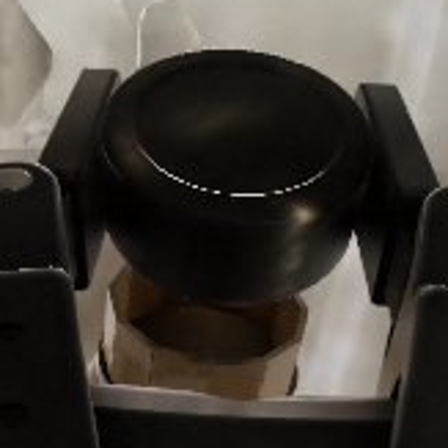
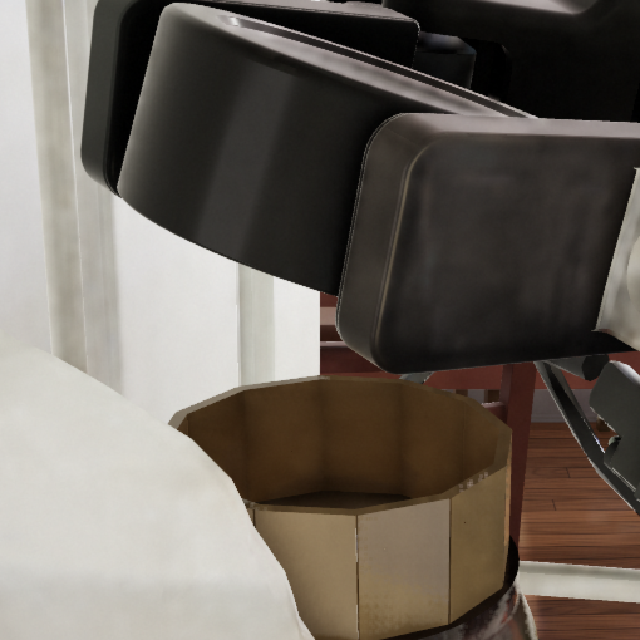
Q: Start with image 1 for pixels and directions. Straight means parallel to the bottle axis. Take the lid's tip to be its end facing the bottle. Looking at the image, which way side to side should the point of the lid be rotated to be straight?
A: Left
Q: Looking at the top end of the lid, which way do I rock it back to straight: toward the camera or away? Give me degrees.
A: Away from the camera, 17°
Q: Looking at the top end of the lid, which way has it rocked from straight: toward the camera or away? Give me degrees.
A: Toward the camera, 17°
